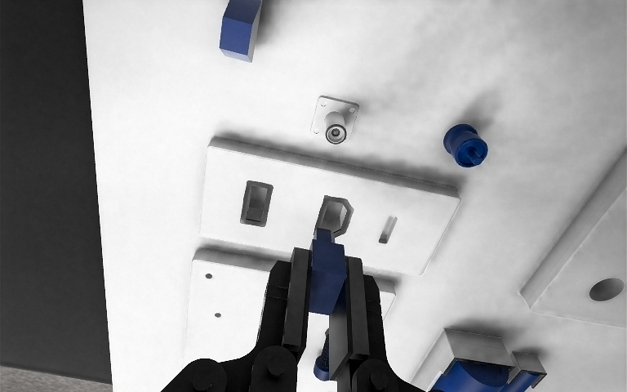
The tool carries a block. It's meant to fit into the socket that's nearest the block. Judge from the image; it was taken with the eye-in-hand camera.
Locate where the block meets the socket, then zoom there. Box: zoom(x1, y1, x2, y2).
zoom(260, 170, 420, 330)
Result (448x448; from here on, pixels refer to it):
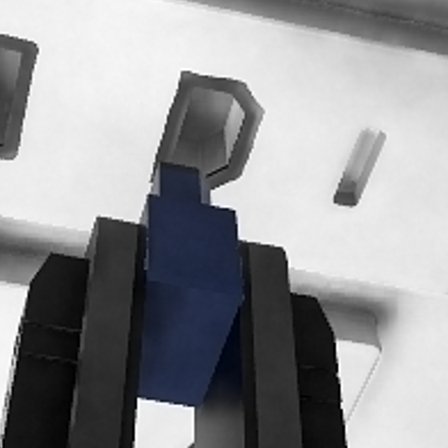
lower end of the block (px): x=172, y=209
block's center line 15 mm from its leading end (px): x=173, y=282
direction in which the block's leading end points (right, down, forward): [0.01, -0.55, 0.84]
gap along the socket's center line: 26.4 mm
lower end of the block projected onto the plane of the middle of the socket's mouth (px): x=169, y=107
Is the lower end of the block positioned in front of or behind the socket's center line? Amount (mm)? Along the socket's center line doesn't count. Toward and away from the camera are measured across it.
6.5 mm in front
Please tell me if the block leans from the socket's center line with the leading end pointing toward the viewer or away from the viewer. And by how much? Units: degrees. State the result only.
1° toward
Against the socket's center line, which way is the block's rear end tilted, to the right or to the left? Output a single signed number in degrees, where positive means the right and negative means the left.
0
